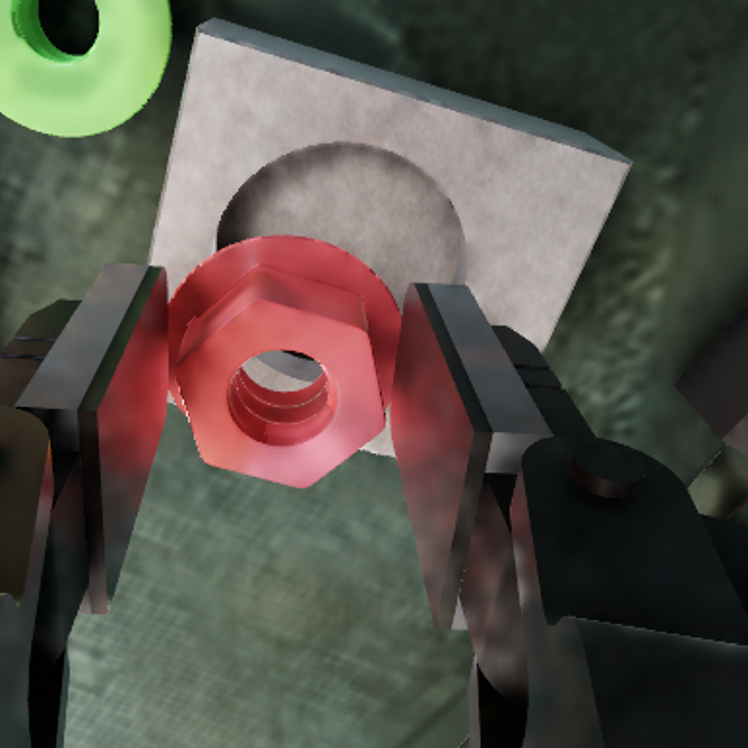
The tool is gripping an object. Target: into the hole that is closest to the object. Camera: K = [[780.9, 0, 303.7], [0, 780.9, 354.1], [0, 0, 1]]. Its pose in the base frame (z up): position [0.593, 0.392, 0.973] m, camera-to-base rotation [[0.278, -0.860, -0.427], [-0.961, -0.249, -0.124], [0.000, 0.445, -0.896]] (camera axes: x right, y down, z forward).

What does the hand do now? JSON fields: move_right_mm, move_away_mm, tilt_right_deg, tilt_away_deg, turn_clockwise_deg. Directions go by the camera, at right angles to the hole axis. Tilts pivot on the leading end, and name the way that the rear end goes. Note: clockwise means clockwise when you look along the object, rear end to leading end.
{"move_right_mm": 8.3, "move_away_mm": -4.7, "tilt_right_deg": -1, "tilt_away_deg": 1, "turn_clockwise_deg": 0}
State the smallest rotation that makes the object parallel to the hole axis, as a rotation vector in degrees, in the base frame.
[-1, -1, 0]
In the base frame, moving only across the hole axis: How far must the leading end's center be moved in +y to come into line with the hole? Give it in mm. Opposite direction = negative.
-6.4
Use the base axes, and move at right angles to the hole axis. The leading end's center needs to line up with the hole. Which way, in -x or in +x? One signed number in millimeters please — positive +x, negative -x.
7.0
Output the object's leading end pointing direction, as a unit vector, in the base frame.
[-0.02, 0.01, -1.00]
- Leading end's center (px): (283, 352)
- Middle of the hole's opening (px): (338, 272)
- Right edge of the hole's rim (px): (467, 269)
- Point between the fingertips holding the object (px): (283, 366)
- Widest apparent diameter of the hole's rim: 257 px
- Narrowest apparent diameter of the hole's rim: 241 px
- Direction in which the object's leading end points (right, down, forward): [-0.01, -0.43, 0.90]
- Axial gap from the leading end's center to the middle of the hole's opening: 17.6 mm
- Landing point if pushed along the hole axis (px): (285, 302)
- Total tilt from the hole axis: 1 deg
